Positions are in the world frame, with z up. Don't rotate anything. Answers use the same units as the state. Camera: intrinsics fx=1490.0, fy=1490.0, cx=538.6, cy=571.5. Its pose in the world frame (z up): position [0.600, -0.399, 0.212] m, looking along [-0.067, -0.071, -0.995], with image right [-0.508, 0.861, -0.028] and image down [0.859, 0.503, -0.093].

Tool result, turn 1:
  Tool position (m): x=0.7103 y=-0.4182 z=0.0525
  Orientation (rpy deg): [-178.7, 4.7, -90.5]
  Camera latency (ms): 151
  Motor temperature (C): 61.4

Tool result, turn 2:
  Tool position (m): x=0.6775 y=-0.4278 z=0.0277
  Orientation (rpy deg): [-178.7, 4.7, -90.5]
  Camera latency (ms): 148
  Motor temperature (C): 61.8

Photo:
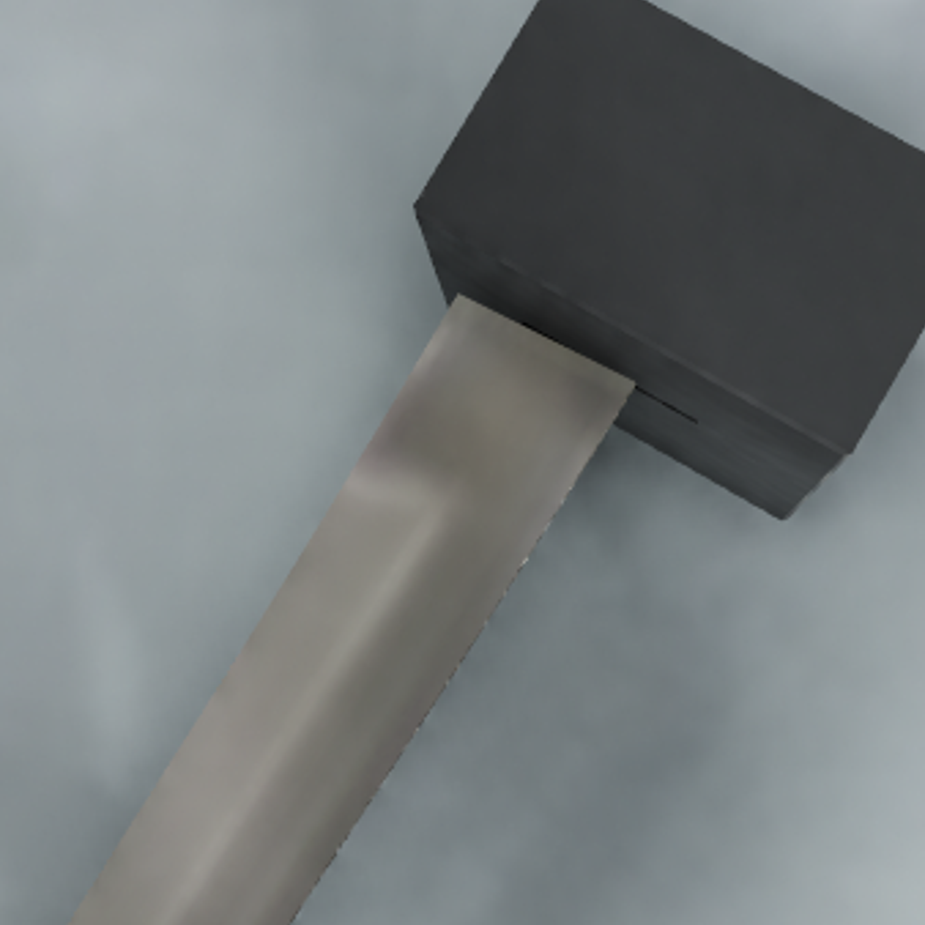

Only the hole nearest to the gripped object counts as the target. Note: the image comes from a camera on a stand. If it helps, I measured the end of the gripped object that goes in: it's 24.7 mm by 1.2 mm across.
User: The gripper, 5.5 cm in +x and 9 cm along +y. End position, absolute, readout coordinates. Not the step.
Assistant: x=0.7325 y=-0.3378 z=0.0277

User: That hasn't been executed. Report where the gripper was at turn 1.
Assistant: x=0.7103 y=-0.4182 z=0.0525
